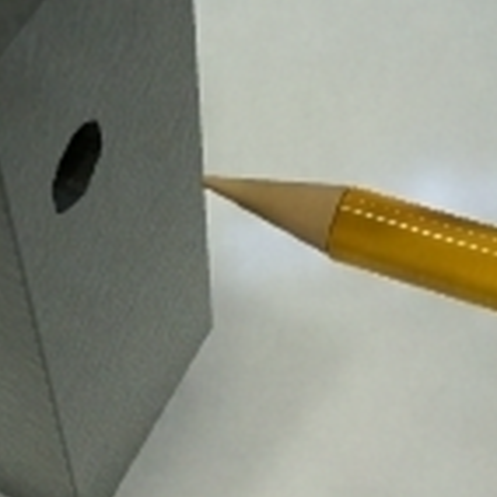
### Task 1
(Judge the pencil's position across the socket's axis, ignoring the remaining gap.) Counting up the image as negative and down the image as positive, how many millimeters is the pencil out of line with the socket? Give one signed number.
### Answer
-3.4 mm
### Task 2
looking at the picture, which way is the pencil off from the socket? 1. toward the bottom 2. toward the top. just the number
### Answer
2
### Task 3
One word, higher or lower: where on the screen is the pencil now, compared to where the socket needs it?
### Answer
higher
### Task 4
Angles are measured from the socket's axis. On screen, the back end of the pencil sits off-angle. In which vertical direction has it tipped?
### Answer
Up
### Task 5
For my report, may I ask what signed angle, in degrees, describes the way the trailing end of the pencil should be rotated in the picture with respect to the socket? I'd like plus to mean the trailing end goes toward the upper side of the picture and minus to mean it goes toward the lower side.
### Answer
-4°
